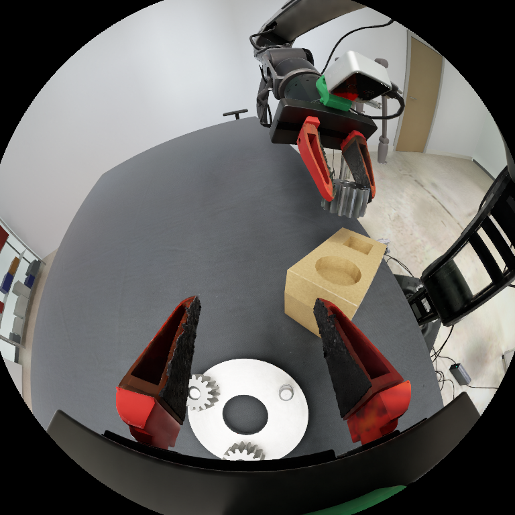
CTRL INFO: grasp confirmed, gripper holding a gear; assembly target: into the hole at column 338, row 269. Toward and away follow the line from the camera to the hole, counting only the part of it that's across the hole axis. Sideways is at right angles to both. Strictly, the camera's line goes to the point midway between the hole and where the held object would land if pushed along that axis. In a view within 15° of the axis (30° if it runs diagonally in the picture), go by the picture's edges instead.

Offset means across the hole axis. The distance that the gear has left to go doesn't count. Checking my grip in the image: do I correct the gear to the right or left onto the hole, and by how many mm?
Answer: Right, 8.8 mm
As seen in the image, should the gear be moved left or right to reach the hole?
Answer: Right
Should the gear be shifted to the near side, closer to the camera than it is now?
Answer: Yes
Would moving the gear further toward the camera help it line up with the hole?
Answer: Yes
